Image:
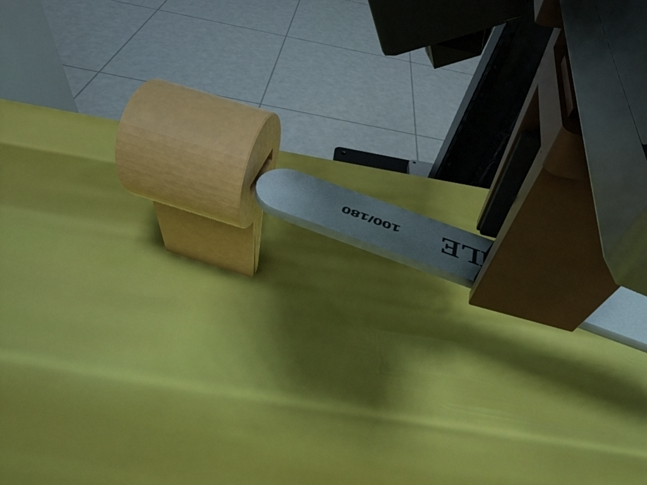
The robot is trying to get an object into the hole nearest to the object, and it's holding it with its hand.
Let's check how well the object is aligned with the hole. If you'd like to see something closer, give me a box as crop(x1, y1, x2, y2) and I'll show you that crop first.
crop(170, 20, 510, 360)
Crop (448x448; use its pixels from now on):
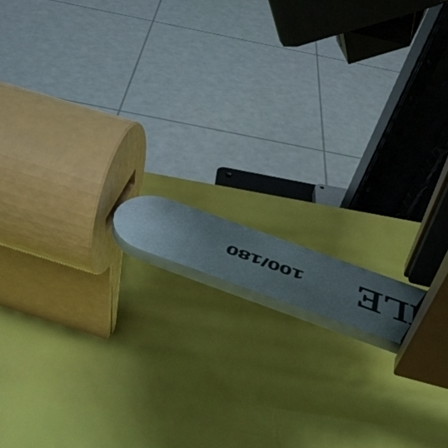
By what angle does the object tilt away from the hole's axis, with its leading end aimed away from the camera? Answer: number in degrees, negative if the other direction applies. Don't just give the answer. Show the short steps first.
If it were straight, the object would be seen about 76° from end-on
It's seen about 75° from end-on
Its back end leans 76 - 75 = 1° towards the camera, so its leading end points away from the camera
Final answer: 1
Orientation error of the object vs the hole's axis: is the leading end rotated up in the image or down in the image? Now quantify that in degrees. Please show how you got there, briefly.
Leading end at [115, 214]
50 mm back along its center line: [319, 287]
If it were straight, that would be at [322, 277]
The difference has a component of 10.6 px down in the image
At about 4.4 px/mm, that's 10.6 / 4.4 = 2.4 mm
Its back end leans asin(2.4 / 50) = 3° that way, so its leading end points up in the image
Final answer: up, 3°
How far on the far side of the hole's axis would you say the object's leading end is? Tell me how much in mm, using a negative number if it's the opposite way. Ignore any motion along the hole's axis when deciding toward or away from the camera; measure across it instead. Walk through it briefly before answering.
Leading end at [115, 214], hole at [120, 200]
Gap along the axis ≈ 2.4 mm
Pushed straight in, it lands at [105, 211]
Its miss has a component of 11.4 px towards the camera
Scale that way ≈ 1.03 px/mm
Offset = 11.4 / 1.03 = 11.1 mm
Final answer: -11.1
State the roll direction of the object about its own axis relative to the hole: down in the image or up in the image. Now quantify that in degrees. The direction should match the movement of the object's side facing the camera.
up, 1°
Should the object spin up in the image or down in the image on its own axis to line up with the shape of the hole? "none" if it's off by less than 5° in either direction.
none
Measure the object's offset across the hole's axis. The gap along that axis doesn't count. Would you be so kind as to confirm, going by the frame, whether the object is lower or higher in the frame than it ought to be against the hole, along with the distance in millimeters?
Lower, 3.5 mm
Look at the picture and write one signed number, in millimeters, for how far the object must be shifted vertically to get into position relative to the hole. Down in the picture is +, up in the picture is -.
-3.5 mm
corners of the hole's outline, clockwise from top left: [135, 168], [134, 184], [104, 235], [105, 219]
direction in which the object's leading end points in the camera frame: [-0.94, -0.34, 0.07]
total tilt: 3°
